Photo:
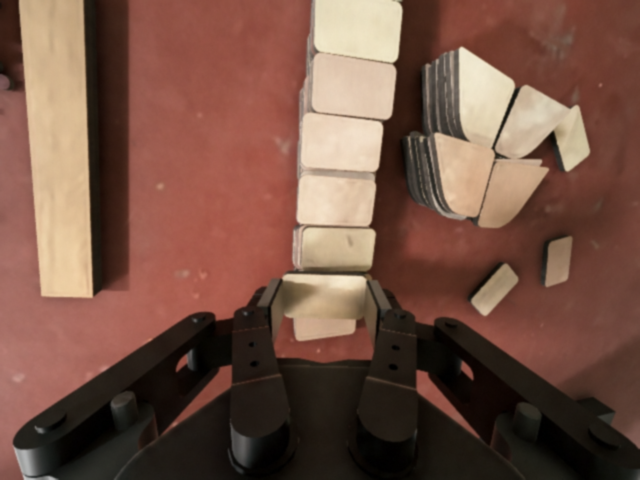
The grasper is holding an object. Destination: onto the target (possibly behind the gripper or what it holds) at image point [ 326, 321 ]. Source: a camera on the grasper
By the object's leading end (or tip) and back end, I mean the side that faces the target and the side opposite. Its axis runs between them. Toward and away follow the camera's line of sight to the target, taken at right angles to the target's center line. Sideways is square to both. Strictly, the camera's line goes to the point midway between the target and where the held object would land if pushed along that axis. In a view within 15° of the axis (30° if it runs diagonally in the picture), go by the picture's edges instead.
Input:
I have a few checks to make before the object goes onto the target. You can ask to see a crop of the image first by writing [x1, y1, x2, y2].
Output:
[170, 130, 410, 370]
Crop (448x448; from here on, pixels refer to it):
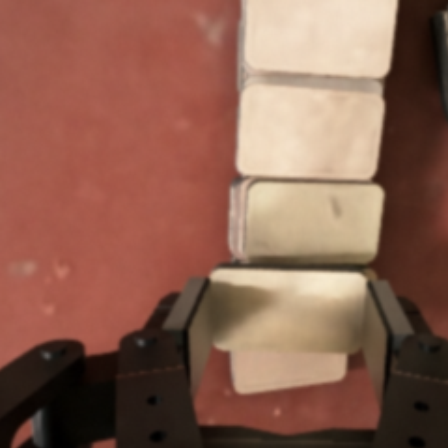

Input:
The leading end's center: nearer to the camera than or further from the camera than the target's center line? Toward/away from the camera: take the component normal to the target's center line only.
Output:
Nearer

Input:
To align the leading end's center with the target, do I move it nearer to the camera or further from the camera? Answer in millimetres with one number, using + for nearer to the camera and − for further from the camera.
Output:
-42

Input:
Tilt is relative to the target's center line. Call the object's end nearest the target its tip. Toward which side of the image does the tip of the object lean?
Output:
Right
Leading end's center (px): (287, 304)
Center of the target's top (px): (292, 356)
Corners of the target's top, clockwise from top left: (233, 330), (349, 318), (346, 380), (234, 396)
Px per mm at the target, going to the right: 2.5
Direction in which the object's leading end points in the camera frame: [0.02, -0.33, 0.95]
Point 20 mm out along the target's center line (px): (307, 385)
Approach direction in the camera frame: [-0.24, -0.25, 0.94]
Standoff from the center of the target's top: 34 mm
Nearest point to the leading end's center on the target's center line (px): (319, 410)
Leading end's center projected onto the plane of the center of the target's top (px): (264, 265)
